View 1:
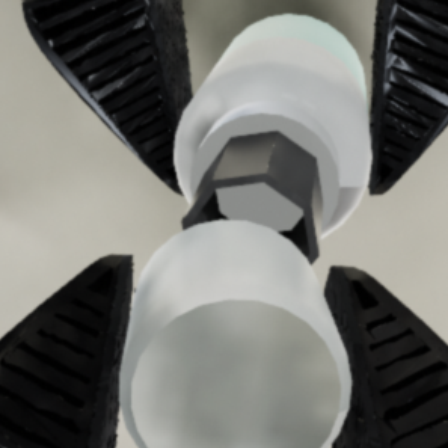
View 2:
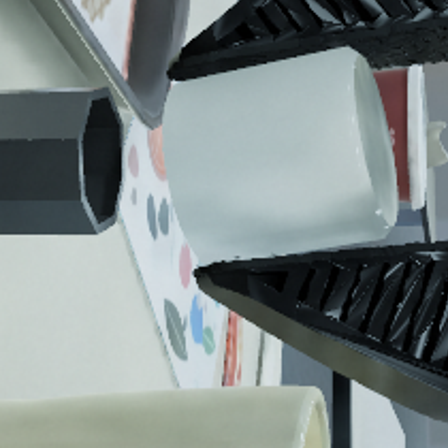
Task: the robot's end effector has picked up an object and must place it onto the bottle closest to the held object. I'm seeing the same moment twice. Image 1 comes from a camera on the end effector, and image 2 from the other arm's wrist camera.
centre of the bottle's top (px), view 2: x=103, y=159
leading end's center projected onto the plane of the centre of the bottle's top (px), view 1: x=238, y=273
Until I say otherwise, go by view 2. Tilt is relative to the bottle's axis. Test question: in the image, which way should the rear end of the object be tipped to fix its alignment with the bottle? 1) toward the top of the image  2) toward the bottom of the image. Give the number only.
2
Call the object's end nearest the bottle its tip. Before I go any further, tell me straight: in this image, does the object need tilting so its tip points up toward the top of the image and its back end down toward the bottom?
Yes
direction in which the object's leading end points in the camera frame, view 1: [-0.05, -0.28, 0.96]
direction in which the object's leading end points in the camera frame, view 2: [-0.93, 0.19, 0.31]
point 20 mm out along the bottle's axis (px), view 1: x=234, y=296
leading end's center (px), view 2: x=198, y=173
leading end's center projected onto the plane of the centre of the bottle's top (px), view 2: x=116, y=174
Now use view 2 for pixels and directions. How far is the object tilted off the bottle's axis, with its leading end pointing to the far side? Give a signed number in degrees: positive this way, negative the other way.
4.8
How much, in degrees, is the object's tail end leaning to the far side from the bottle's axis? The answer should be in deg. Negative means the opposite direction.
-4.8
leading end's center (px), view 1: x=228, y=309
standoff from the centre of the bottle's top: 0.0125 m
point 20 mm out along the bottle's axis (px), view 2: x=240, y=158
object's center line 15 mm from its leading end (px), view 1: x=232, y=354
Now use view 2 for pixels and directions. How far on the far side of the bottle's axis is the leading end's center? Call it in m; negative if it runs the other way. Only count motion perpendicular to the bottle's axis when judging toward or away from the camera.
0.0060
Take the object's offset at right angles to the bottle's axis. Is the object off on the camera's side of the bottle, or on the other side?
the other side
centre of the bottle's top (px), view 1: x=249, y=238
